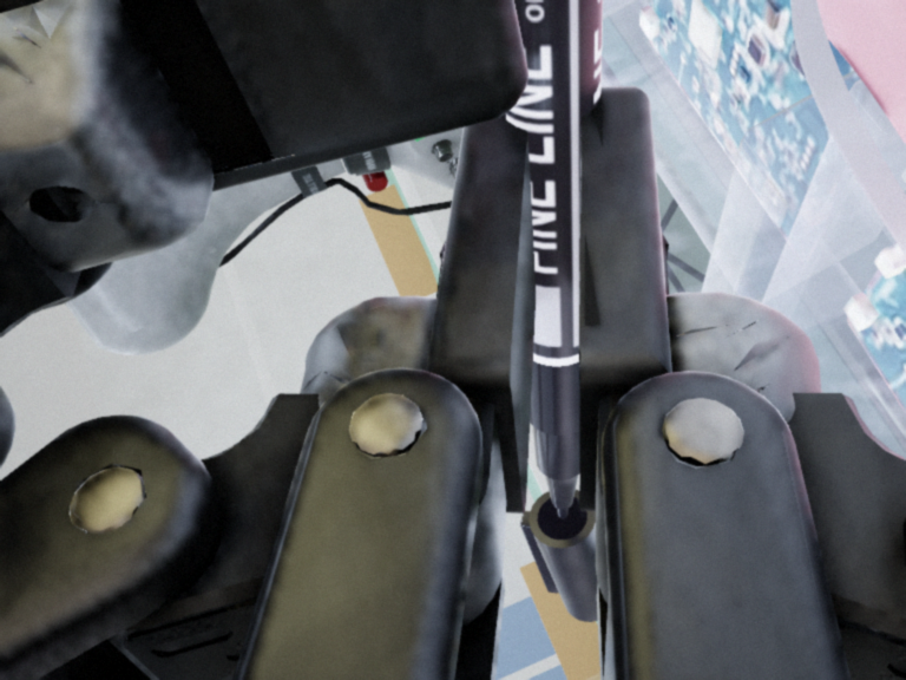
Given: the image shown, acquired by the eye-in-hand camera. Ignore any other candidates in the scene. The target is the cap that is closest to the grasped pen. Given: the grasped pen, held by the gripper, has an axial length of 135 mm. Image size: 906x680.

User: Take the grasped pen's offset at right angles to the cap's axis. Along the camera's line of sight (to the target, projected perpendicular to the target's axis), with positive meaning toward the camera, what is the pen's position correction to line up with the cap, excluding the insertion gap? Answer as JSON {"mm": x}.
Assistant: {"mm": -1.7}
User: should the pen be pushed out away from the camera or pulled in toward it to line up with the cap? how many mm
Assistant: pushed out away from the camera, 1.7 mm
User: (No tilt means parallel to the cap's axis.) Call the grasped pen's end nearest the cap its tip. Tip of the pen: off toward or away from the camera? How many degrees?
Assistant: Toward, 3°
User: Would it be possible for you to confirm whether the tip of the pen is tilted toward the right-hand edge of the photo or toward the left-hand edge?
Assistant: It is tilted toward the left-hand edge.
